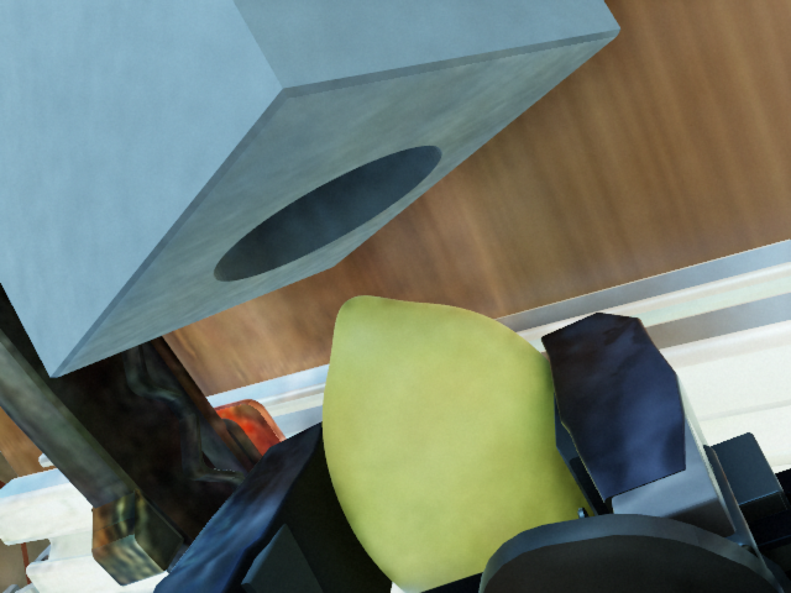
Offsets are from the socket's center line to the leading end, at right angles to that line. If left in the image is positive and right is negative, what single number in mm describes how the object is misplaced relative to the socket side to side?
+4.1 mm
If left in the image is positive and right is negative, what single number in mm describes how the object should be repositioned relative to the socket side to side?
-4.1 mm
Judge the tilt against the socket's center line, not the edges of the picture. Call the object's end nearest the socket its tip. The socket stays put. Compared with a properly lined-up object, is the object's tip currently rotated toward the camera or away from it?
The tip is rotated 9° toward the camera.
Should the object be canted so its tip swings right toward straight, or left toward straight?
Right
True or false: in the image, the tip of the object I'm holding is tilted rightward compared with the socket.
False
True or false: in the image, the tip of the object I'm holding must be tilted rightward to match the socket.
True
